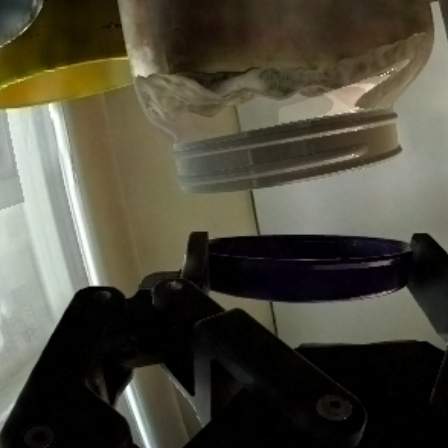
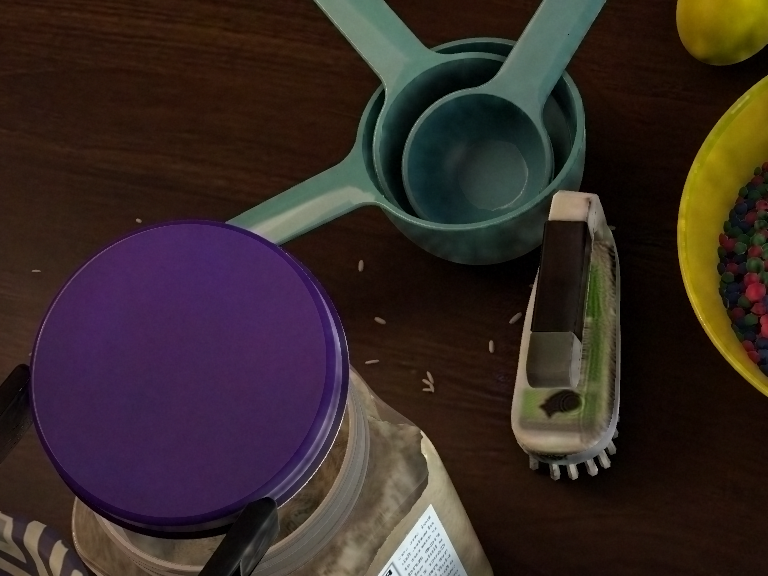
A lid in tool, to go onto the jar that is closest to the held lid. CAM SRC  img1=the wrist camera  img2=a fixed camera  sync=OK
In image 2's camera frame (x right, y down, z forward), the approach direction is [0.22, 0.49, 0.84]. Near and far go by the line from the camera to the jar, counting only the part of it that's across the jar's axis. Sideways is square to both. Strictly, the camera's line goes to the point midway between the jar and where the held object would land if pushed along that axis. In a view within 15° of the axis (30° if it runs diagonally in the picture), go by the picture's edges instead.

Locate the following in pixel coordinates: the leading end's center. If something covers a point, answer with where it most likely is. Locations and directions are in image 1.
[302, 243]
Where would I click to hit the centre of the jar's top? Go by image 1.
[290, 169]
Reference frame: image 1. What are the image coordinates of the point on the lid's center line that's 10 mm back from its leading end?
[302, 267]
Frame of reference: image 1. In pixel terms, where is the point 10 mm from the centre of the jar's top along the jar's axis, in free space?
[294, 194]
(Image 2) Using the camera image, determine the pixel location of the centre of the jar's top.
[218, 437]
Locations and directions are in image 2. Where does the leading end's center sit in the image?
[191, 379]
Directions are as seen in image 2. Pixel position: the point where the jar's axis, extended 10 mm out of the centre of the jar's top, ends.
[208, 424]
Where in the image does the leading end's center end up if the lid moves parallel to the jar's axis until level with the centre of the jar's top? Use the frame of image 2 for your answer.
[223, 425]
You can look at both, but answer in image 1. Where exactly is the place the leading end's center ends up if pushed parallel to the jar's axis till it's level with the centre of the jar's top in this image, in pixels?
[290, 168]
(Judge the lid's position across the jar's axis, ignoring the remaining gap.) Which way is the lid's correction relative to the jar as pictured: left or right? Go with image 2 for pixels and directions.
Left
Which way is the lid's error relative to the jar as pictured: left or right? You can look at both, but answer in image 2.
Right
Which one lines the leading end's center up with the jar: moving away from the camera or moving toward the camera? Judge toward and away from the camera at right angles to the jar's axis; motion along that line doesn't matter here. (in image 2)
toward
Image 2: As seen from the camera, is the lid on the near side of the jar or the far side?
far
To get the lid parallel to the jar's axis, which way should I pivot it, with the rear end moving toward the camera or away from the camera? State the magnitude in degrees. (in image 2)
away, 13.0°
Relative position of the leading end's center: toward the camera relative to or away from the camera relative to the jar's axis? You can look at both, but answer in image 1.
away
